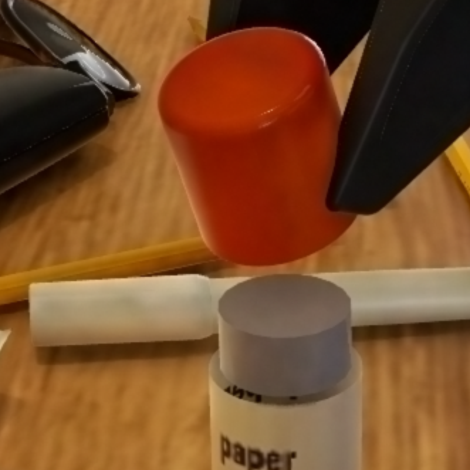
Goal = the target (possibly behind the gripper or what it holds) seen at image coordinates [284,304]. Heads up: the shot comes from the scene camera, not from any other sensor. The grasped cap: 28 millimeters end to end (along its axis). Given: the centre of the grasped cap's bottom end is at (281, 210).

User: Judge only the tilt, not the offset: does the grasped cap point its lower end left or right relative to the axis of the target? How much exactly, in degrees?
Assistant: right, 13.6 deg

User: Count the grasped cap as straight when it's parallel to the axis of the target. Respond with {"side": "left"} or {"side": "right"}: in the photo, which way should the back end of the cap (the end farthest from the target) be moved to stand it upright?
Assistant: {"side": "right"}

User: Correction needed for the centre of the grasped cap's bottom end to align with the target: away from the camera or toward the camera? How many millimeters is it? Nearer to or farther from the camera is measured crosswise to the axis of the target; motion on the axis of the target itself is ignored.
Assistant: 0 mm

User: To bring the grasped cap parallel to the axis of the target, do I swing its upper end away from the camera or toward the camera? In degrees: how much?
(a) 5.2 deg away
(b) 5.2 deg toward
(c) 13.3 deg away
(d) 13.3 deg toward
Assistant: c

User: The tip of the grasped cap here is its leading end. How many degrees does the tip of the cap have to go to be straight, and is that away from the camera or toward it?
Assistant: 13.3°, toward the camera
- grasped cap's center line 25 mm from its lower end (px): (240, 86)
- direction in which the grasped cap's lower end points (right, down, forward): [0.28, 0.75, 0.60]
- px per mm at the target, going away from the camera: 2.9
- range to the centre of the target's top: 31.4 cm

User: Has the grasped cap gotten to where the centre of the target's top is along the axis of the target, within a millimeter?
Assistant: no
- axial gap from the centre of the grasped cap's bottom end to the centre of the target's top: 17 mm
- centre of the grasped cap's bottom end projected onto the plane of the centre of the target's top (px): (284, 304)
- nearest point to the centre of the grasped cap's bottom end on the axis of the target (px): (281, 210)
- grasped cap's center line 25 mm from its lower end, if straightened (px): (278, 63)
